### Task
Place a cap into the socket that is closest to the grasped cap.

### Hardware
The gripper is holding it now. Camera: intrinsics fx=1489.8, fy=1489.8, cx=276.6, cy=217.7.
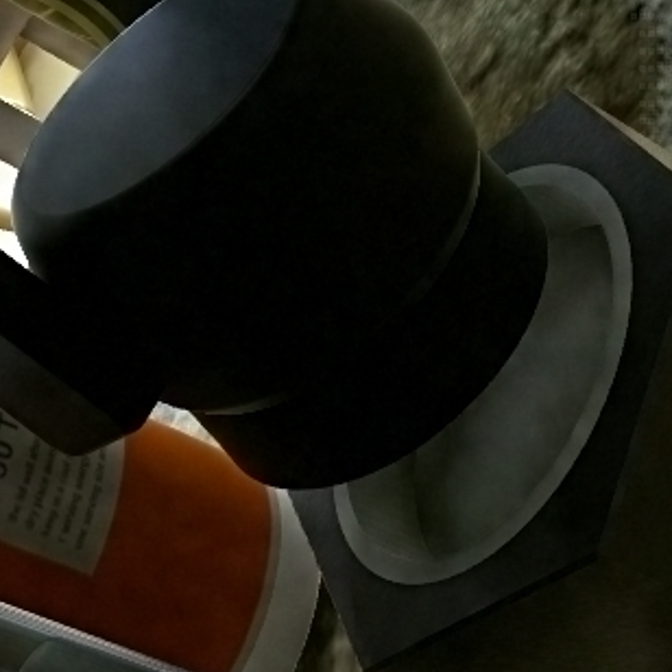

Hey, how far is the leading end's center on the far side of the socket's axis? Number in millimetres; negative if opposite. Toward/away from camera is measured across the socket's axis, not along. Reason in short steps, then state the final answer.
Leading end at x=377, y=326, socket at x=467, y=365
Gap along the axis ≈ 11.8 mm
Pushed straight in, it lands at x=452, y=363
Its miss has a component of 14.2 px further from the camera
Scale that way ≈ 4.34 px/mm
Offset = 14.2 / 4.34 = 3.3 mm
Answer: 3.3
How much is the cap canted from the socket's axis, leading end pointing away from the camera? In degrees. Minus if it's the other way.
7
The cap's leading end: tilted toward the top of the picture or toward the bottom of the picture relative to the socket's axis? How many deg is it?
down, 17°
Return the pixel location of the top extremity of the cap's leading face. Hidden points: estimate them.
x=502, y=182
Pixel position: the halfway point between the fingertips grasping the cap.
x=265, y=230
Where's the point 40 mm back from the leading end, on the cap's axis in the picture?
x=168, y=98
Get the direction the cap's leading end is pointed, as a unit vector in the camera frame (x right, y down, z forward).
[0.60, 0.65, 0.46]
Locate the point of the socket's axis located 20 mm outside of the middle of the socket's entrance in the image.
x=336, y=299
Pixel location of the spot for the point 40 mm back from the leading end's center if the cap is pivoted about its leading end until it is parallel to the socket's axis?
x=93, y=181
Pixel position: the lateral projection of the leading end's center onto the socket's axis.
x=392, y=327
